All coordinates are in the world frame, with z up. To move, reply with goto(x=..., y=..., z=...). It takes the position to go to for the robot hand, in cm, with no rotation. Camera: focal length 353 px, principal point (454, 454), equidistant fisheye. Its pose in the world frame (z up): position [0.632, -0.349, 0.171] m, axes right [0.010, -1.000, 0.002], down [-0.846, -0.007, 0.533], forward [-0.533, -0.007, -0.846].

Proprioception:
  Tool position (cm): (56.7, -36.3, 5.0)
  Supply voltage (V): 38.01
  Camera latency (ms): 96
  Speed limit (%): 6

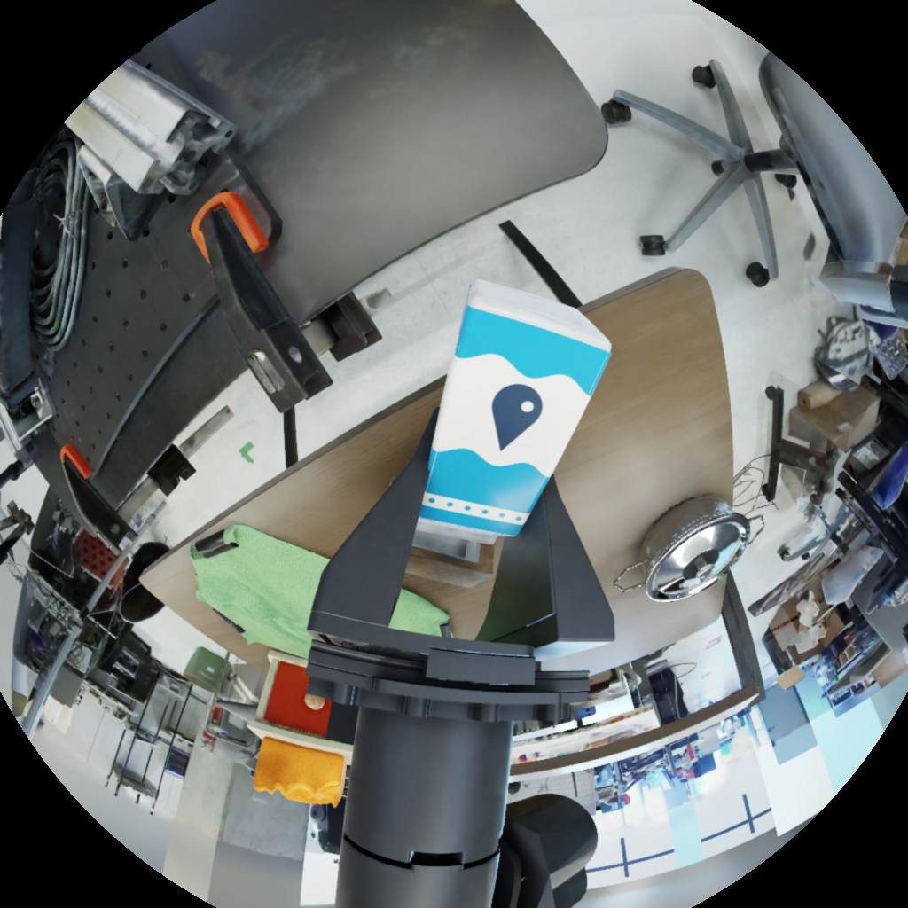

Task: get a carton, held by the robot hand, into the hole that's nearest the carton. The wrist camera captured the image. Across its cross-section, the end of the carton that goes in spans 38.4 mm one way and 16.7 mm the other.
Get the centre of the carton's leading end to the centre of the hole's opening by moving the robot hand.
goto(x=55.7, y=-35.7, z=4.0)
